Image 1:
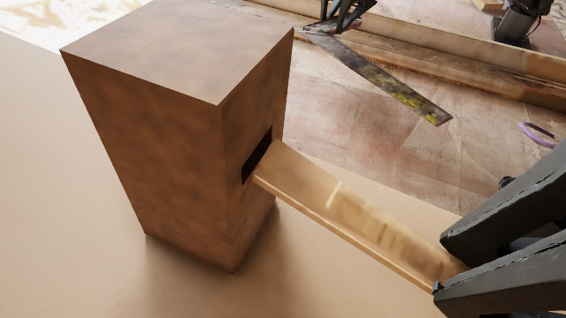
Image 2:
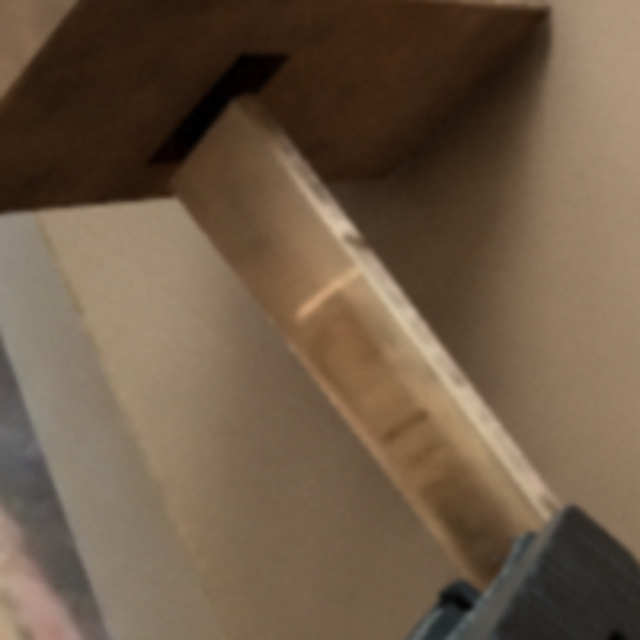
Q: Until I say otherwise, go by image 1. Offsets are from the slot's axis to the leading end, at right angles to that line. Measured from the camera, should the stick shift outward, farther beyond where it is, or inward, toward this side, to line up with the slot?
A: Outward
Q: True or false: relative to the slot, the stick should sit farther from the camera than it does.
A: True
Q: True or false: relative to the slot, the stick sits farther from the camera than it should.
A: False
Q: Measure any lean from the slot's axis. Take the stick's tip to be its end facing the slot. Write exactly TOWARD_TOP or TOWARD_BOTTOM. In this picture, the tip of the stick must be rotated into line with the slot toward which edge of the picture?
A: TOWARD_BOTTOM
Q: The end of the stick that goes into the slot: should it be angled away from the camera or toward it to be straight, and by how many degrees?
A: Away from the camera, 10°
